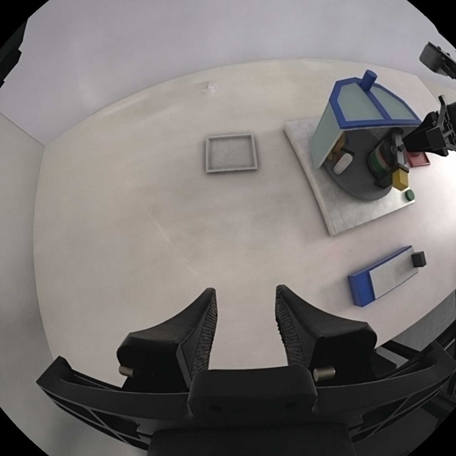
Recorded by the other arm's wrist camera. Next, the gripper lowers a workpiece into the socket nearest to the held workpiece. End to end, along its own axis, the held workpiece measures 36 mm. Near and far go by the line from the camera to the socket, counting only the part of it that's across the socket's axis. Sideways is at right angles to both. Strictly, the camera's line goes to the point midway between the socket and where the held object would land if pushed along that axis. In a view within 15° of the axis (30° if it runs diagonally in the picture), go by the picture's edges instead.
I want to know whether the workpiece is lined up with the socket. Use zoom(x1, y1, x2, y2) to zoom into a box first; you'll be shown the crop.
zoom(350, 110, 450, 210)
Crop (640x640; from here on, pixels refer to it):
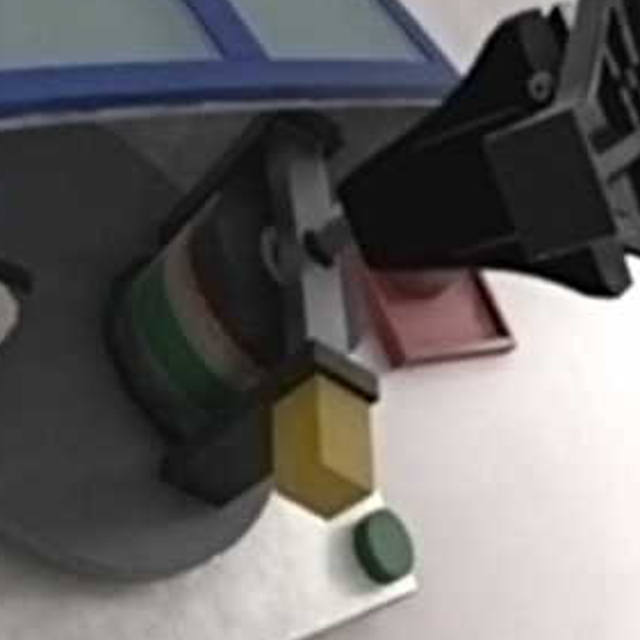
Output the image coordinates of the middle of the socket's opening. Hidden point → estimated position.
[318, 248]
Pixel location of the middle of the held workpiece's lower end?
[324, 244]
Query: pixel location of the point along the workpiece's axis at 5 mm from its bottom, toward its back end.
[337, 236]
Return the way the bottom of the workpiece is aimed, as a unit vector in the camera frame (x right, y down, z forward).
[-0.03, 0.11, 0.99]
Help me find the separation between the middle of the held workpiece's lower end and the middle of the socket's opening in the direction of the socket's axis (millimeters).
2.3 mm
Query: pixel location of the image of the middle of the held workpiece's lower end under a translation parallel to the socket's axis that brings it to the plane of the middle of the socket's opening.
[318, 249]
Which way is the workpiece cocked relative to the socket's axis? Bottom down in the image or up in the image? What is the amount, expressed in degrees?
up, 8°
